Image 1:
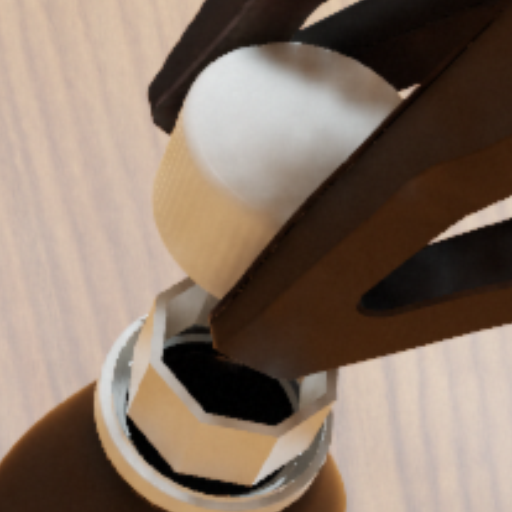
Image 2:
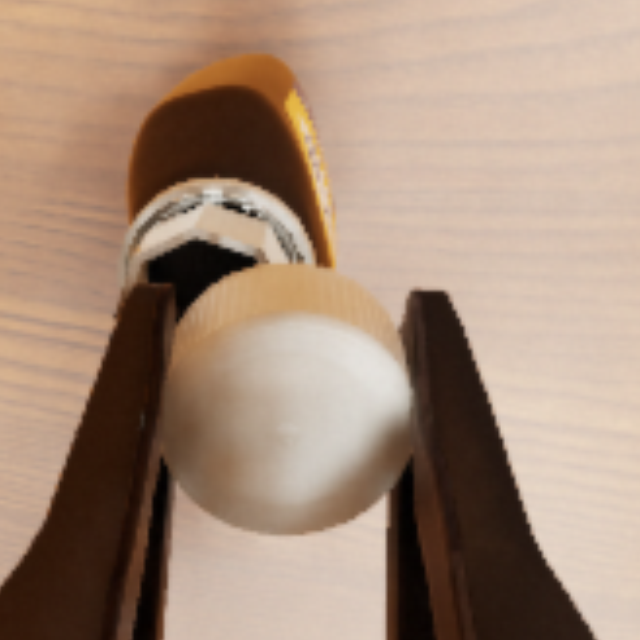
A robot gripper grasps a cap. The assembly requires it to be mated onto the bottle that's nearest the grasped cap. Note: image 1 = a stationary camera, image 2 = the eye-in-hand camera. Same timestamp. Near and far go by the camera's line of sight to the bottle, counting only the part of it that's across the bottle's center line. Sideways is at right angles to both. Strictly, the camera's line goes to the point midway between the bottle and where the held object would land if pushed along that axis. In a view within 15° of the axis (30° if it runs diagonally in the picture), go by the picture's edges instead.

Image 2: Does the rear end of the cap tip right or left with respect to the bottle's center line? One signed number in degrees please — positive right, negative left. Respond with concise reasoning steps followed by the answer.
Leading end at [286, 373]
10 mm back along its center line: [286, 411]
If it were straight, that would be at [281, 410]
The difference has a component of 5.3 px right
At about 8.64 px/mm, that's 5.3 / 8.64 = 0.6 mm
Its rear end leans asin(0.6 / 10) = 3° that way, so its leading end points left
Final answer: +3

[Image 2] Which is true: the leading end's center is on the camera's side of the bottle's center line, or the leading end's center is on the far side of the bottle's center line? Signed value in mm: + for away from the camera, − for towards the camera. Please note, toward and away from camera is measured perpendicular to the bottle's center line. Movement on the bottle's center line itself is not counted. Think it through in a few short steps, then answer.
Image 2: leading end at [286, 373], bottle at [202, 313]
Image 1: leading end at [274, 217], bottle at [246, 347]
Let g be the gap along the axis, d the offset away from image 2's camera, and s the offset to the right in image 2
s ≈ 12.3 mm
In image 2 it looks 3.6 mm out along the axis: 0.39 g + 0.91 d - 0.12 s = 3.6
In image 1 it looks 15.2 mm out along the axis: 0.57 g + 0.34 d + 0.75 s = 15.2
Solving: g = 9.6 mm, d = 1.5 mm
Final answer: +1.5

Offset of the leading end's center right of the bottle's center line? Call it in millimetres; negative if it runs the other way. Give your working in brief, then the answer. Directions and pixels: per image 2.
Leading end at [286, 373], bottle at [202, 313]
Gap along the axis ≈ 9.7 mm
Pushed straight on, it lands at [289, 342]
Its miss has a component of 91.3 px right
Scale that way ≈ 7.42 px/mm
Offset = 91.3 / 7.42 = 12.3 mm
Final answer: +12.3
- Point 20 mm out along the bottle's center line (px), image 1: [292, 256]
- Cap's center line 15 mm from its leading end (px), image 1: [308, 137]
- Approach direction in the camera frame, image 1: [-0.26, 0.53, 0.81]
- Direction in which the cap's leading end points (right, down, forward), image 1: [-0.25, 0.58, 0.77]
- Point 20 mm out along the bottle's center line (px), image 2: [179, 377]
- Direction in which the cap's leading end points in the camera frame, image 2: [0.10, -0.32, 0.94]
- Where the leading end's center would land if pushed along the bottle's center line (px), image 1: [253, 261]

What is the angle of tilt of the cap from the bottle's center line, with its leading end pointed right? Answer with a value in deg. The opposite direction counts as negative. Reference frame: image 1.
+2

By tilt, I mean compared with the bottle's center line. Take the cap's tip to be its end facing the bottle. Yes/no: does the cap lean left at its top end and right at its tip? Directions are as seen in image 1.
yes
